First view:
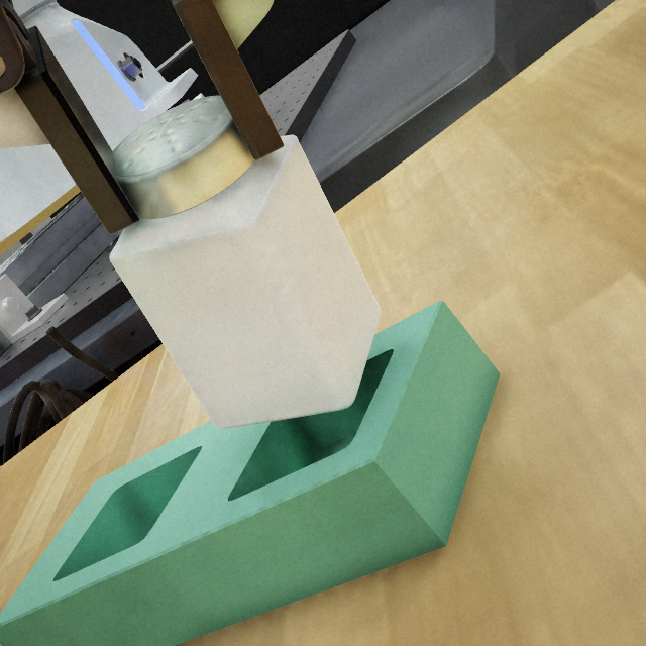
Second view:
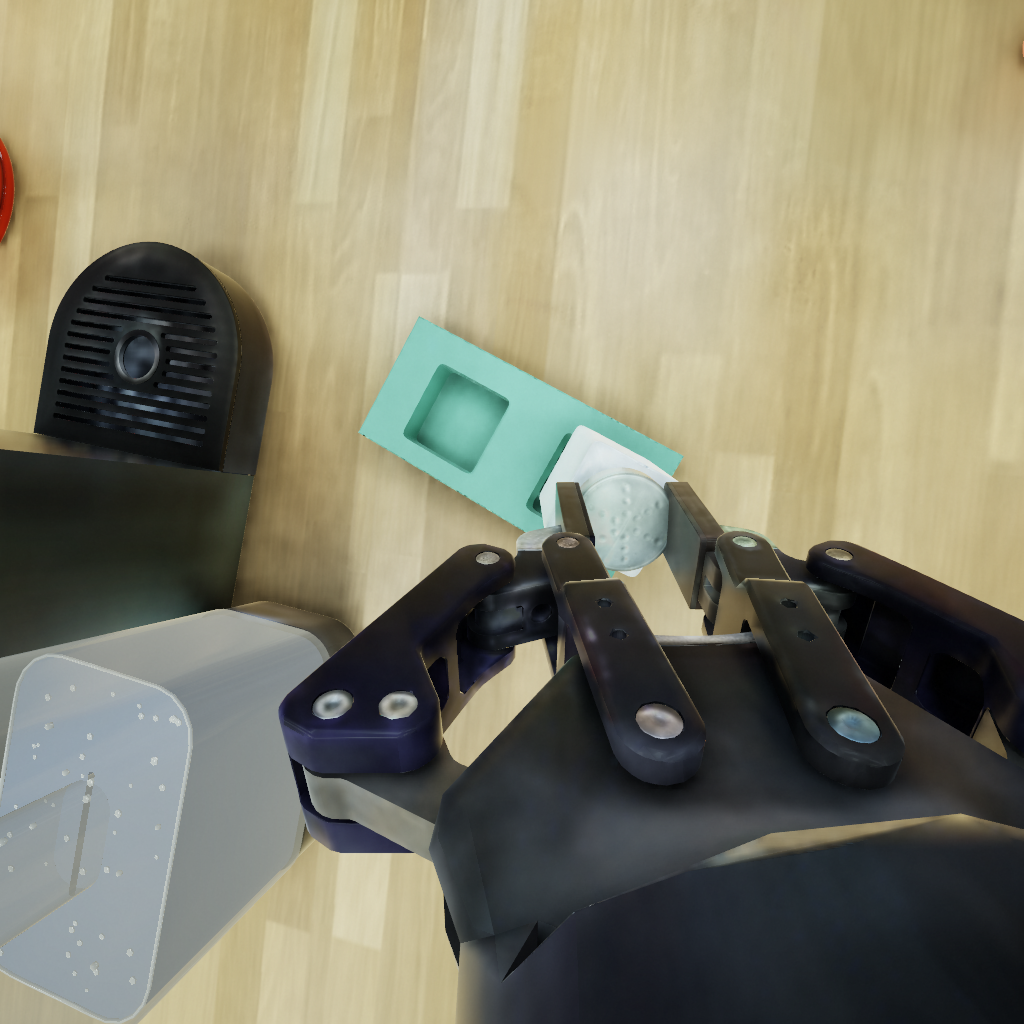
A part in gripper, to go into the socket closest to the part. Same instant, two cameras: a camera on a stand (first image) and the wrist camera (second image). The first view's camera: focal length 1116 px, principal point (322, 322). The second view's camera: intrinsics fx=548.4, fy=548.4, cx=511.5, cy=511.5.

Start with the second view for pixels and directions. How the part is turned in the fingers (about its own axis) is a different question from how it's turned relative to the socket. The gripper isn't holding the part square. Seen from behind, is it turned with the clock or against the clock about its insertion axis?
It's turned with the clock.
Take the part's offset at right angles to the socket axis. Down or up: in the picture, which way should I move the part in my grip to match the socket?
down
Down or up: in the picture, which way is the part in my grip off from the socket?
up
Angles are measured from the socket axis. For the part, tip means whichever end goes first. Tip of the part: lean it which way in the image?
Right
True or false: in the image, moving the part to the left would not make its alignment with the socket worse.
True
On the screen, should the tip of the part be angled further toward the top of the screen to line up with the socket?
No
